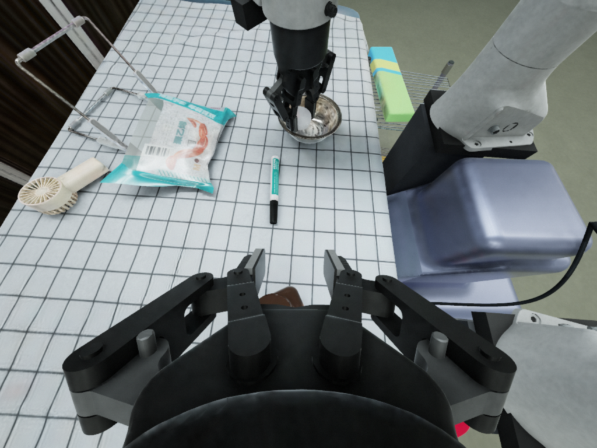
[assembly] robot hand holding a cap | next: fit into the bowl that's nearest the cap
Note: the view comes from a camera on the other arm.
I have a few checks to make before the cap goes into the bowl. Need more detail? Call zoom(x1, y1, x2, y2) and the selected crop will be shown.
zoom(250, 50, 380, 180)
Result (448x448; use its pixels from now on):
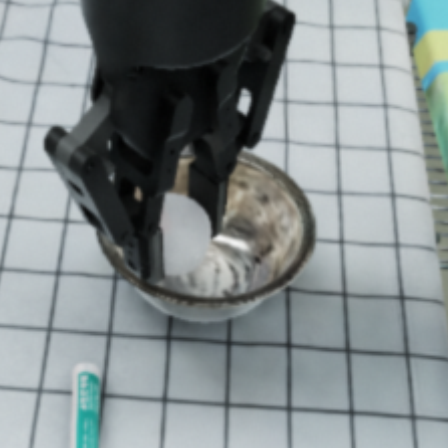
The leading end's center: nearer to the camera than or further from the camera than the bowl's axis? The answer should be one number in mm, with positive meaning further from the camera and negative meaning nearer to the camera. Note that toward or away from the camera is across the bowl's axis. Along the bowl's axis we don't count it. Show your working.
Leading end at [171, 242], bowl at [207, 221]
Gap along the axis ≈ 10.0 mm
Pushed straight in, it lands at [170, 257]
Its miss has a component of 37.8 px nearer to the camera
Scale that way ≈ 1.24 px/mm
Offset = 37.8 / 1.24 = 30.5 mm
Answer: -30.5
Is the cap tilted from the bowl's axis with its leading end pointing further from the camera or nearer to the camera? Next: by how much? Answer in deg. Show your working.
Leading end at [171, 242]
10 mm back along its center line: [174, 231]
If it were straight, that would be at [172, 227]
The difference has a component of 3.1 px nearer to the camera
At about 1.31 px/mm, that's 3.1 / 1.31 = 2.4 mm
Its top leans asin(2.4 / 10) = 14° that way, so its leading end points further from the camera
Answer: 14 degrees further
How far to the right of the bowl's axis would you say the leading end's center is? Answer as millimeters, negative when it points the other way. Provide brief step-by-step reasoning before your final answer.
Leading end at [171, 242], bowl at [207, 221]
Gap along the axis ≈ 10.0 mm
Pushed straight in, it lands at [170, 257]
Its miss has a component of 33.5 px to the left
Scale that way ≈ 1.67 px/mm
Offset = 33.5 / 1.67 = 20.1 mm
Answer: -20.1
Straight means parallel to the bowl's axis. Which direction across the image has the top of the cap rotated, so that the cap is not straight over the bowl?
Right
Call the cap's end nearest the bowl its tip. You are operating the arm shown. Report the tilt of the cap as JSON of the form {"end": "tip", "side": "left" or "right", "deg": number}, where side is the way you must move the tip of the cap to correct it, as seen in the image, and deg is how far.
{"end": "tip", "side": "right", "deg": 8}
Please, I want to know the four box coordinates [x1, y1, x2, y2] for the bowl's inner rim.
[108, 152, 305, 298]
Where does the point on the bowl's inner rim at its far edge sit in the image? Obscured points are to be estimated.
[211, 152]
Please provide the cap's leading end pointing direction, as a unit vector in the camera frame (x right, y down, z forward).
[-0.15, 0.12, 0.98]
